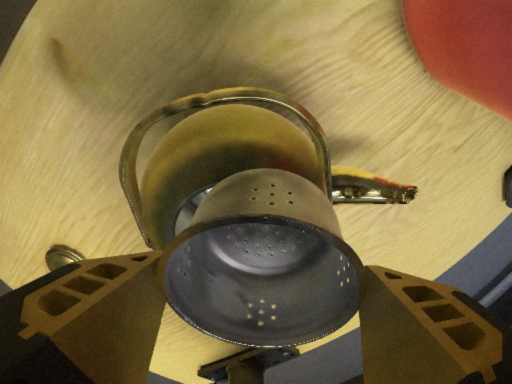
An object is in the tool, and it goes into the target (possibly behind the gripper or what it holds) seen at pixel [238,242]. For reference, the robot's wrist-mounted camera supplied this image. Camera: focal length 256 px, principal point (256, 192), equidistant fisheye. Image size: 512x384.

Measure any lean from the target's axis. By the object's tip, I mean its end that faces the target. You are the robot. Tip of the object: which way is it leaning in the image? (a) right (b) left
a

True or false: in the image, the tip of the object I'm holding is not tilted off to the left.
True

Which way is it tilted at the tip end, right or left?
right

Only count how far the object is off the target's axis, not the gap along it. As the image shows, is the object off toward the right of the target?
Yes

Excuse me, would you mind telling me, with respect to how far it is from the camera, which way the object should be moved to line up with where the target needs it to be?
Farther from the camera

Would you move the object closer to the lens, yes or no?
No

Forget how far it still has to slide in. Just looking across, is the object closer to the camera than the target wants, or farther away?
closer
